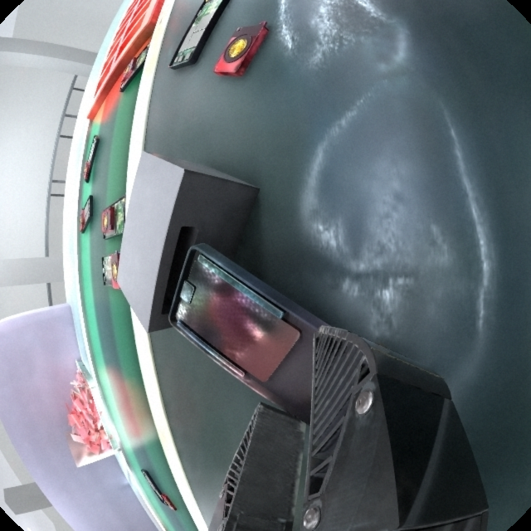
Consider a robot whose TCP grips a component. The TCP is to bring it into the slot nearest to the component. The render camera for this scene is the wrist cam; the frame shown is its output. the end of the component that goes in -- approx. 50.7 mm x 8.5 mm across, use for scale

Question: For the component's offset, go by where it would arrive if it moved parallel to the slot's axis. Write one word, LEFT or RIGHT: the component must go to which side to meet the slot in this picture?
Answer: RIGHT
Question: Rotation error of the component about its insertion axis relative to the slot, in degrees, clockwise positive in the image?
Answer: -2
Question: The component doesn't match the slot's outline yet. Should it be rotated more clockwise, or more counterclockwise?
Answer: It should be rotated more clockwise.
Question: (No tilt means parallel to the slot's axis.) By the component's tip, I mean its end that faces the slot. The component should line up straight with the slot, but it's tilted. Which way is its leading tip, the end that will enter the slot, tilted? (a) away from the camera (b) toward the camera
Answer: b
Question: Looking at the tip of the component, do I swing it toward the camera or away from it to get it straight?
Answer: Away
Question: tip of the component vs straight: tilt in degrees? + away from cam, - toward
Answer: -16°
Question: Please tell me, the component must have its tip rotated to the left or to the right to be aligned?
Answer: To the right.
